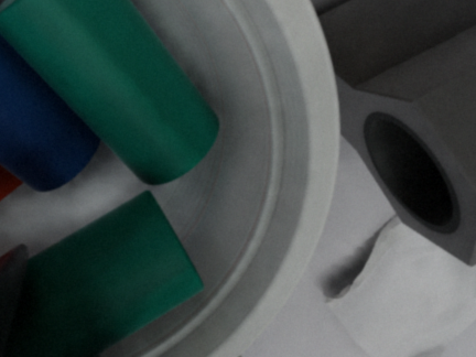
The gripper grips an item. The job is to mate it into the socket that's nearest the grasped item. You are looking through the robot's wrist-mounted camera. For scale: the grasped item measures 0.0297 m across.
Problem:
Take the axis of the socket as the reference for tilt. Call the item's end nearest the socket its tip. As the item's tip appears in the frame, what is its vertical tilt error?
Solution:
Tip tilted up

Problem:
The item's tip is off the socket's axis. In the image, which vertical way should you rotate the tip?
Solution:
Down

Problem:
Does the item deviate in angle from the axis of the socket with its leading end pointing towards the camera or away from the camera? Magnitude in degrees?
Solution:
5° away

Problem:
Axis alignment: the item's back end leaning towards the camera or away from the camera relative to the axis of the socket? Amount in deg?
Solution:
5° towards

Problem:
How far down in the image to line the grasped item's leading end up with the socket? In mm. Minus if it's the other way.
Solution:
11.5

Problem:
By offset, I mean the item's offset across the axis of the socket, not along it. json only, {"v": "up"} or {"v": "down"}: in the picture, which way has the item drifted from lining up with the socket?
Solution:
{"v": "up"}
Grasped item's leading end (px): [176, 237]
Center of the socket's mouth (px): [406, 172]
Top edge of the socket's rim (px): [373, 121]
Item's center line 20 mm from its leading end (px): [110, 276]
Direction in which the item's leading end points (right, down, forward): [0.86, -0.49, 0.10]
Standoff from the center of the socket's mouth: 60.9 mm
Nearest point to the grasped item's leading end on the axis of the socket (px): [196, 278]
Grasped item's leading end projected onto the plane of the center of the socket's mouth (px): [382, 132]
